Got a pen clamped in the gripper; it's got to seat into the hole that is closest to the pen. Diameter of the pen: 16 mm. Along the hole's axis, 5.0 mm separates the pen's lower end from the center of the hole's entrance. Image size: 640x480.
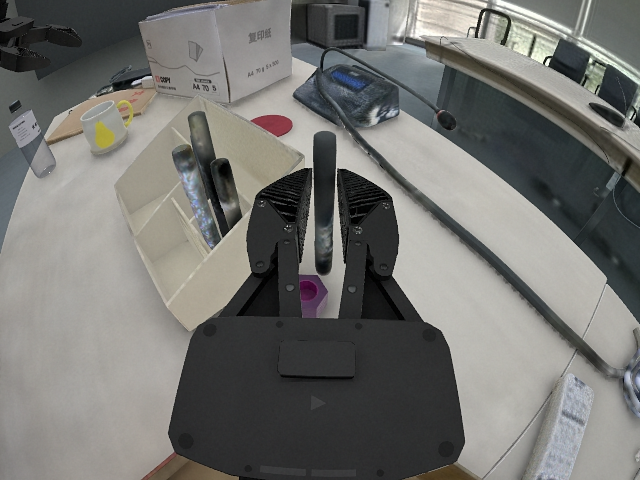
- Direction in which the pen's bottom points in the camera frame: [0.00, 0.64, 0.77]
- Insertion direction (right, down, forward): [-0.02, 0.64, 0.77]
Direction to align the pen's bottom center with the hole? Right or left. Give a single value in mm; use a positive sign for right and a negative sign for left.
-16.4
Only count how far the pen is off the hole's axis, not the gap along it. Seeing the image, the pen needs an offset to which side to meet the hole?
The left
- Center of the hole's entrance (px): [305, 290]
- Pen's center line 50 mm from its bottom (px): [323, 235]
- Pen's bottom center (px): [323, 270]
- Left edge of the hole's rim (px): [294, 290]
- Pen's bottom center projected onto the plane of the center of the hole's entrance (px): [323, 273]
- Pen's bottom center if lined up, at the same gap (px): [305, 287]
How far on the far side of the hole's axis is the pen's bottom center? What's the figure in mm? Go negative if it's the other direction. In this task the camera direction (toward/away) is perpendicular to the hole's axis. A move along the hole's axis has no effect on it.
+19.6
